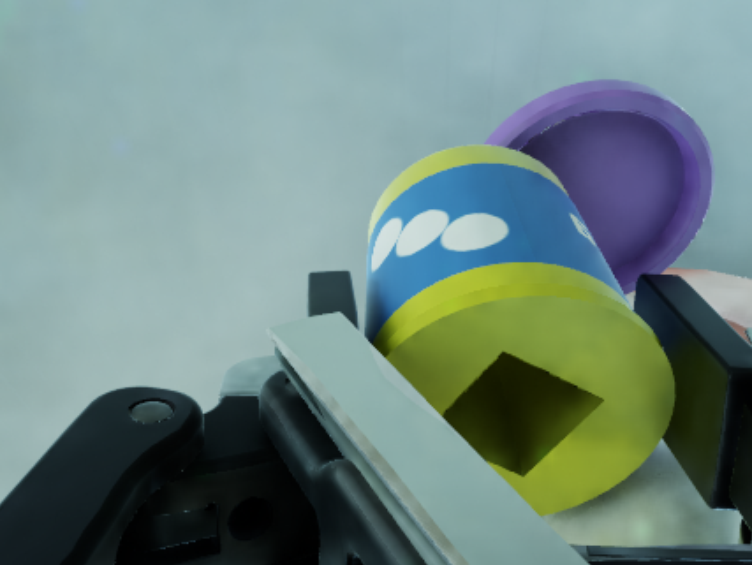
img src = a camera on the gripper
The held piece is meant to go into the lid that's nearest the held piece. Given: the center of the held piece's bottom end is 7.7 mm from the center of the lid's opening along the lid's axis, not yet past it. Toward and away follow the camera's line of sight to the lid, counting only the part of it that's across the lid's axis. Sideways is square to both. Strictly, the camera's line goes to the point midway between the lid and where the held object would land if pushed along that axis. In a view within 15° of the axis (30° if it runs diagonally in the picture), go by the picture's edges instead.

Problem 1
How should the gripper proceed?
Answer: Swing the held piece's back end 6 degrees right, pivoting on its leading end. Move the held piece 22 mm right and 16 mm away from the camera. Then push it straight in.
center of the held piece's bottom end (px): (468,226)
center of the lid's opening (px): (592,208)
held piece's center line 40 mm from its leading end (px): (505,377)
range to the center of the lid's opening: 20.5 cm
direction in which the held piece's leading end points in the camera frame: [-0.03, -0.54, 0.84]
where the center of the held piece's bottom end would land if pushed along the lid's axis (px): (459,206)
